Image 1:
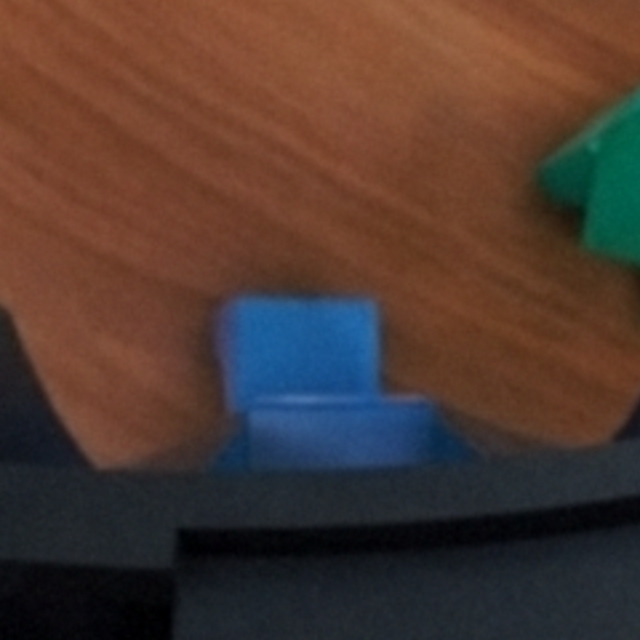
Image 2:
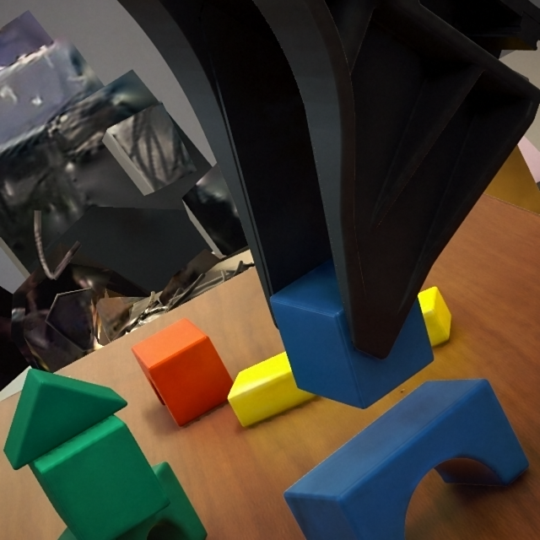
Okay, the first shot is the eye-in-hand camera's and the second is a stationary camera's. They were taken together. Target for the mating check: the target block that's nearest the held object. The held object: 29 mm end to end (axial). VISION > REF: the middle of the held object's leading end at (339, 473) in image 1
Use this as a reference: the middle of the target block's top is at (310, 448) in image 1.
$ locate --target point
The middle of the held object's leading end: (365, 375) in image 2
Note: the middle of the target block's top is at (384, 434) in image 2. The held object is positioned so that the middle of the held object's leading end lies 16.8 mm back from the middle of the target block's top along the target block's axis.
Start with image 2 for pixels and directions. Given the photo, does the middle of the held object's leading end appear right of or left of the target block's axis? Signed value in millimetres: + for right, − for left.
2.9
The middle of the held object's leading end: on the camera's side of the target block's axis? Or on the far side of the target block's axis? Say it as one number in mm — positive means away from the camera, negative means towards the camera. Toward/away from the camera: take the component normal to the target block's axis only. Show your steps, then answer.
Image 2: leading end at (365, 375), target block at (384, 434)
Image 1: leading end at (339, 473), target block at (310, 448)
Let g be the gap along the axis, d the offset away from image 2's camera, and s the offset to the right in image 2
s ≈ 2.9 mm
In image 2 it looks 16.8 mm out along the axis: 0.95 g + 0.32 d = 16.8
In image 1 it looks 5.7 mm out along the axis: 0.25 g + 0.91 d - 0.33 s = 5.7
Solving: g = 16.8 mm, d = 2.7 mm
Answer: 2.7
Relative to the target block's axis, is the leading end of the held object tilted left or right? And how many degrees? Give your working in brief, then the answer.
Leading end at (365, 375)
10 mm back along its center line: (356, 343)
If it were straight, that would be at (349, 343)
The difference has a component of 6.2 px right
At about 3.65 px/mm, that's 6.2 / 3.65 = 1.7 mm
Its tail end leans asin(1.7 / 10) = 10° that way, so its leading end points left
Answer: Left, 10 degrees
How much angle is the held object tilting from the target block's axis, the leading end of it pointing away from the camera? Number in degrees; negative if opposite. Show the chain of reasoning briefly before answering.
If it were straight, the held object would be seen about 74° from end-on
It's seen about 62° from end-on
Its tail end leans 74 - 62 = 12° towards the camera, so its leading end points away from the camera
Answer: 12
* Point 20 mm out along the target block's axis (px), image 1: (339, 453)
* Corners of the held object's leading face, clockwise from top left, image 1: (256, 395), (420, 393), (422, 546), (256, 549)
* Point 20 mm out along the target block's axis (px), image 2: (352, 372)
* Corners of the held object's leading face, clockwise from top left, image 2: (295, 389), (366, 341), (437, 360), (364, 411)
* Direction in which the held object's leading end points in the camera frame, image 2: [0.27, 0.88, 0.39]
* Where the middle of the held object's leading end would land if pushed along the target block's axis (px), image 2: (392, 426)
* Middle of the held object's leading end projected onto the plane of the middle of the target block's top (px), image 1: (314, 467)
